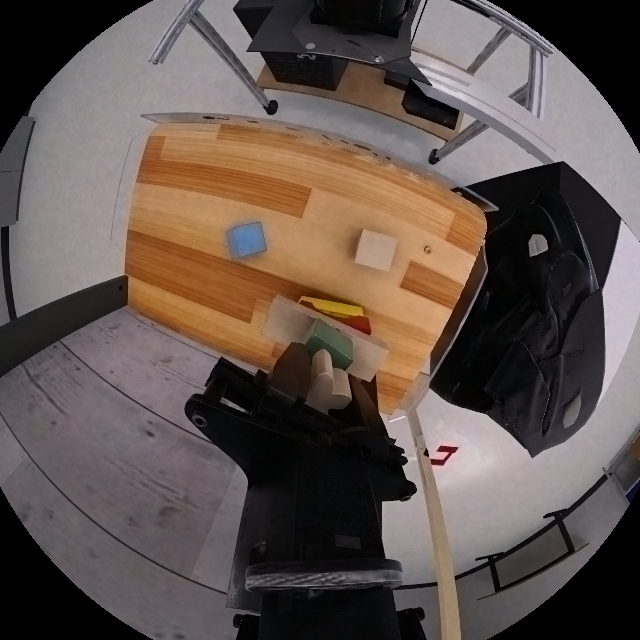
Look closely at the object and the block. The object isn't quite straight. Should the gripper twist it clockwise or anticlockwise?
anticlockwise
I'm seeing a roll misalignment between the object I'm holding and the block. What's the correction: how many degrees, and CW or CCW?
19° CCW
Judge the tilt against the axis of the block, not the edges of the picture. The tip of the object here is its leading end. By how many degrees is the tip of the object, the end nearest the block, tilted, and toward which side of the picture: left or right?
7° to the left
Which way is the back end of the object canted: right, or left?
It's canted right.
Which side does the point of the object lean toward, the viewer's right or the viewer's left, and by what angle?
The viewer's left, 7°
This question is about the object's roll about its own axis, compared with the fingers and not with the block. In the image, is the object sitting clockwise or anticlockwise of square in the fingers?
clockwise
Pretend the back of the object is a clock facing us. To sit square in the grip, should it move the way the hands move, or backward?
It should move backward, 19°.
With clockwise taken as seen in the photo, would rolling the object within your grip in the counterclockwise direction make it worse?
No
